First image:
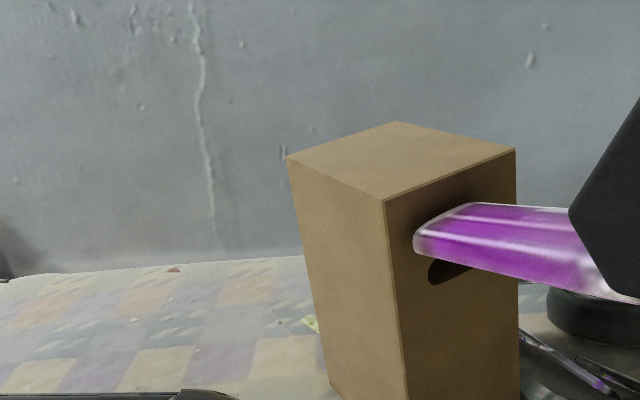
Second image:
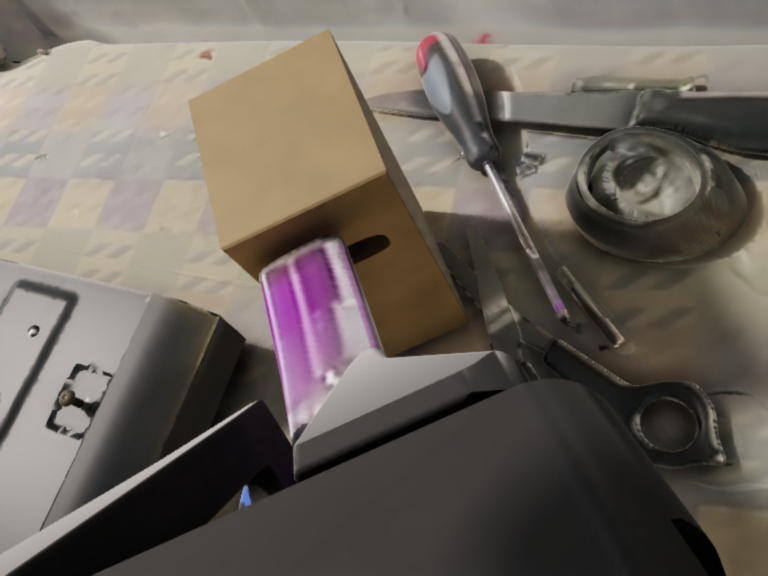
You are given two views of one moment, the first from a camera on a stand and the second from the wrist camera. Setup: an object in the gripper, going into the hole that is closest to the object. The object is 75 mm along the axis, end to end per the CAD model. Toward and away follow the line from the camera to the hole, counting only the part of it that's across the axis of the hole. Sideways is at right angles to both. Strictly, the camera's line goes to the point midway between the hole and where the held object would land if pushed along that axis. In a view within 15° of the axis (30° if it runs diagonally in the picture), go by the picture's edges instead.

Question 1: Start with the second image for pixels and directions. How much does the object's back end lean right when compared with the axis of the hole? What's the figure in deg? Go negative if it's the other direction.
-1
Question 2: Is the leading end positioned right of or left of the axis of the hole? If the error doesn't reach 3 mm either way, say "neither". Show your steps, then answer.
Leading end at (300, 257), hole at (346, 257)
Gap along the axis ≈ 3.7 mm
Pushed straight in, it lands at (297, 246)
Its miss has a component of 42.9 px left
Scale that way ≈ 3.9 px/mm
Offset = 42.9 / 3.9 = 11.0 mm
Answer: Left
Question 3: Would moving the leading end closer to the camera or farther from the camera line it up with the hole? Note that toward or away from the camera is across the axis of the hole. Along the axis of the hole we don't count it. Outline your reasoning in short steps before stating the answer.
The second image: leading end at (300, 257), hole at (346, 257)
The first image: leading end at (446, 226), hole at (463, 258)
Let g be the gap along the axis, d the offset away from the second image's camera, and s the offset to the right in the second image
s ≈ -11.0 mm
In the second image it looks -3.6 mm out along the axis: 0.83 g + 0.56 d + 0.02 s = -3.6
In the first image it looks -5.0 mm across the axis (down is positive): 0.89 d - 0.47 s = -5.0
Solving: g = 3.6 mm, d = -11.4 mm
Answer: Farther
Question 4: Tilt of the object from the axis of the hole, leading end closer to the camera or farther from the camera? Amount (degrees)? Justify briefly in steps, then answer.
If it were straight, the object would be seen about 55° from end-on
It's seen about 43° from end-on
Its back end leans 55 - 43 = 12° closer to the camera, so its leading end points farther from the camera
Answer: Farther, 12°
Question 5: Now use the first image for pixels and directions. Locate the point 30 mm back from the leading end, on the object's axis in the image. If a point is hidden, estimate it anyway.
(551, 241)
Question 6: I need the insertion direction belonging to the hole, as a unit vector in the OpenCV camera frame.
[-0.49, -0.26, 0.83]
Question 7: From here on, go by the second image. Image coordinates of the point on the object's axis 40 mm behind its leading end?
(332, 384)
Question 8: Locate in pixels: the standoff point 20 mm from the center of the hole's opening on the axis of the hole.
(367, 321)
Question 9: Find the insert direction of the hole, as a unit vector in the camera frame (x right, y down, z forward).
[-0.29, -0.81, 0.51]
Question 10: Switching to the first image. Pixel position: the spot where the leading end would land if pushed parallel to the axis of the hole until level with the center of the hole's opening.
(436, 222)
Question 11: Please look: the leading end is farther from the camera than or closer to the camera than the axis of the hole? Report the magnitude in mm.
Closer, 14.9 mm
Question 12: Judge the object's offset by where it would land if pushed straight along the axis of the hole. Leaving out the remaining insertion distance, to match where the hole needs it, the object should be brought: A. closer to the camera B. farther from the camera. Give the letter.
B
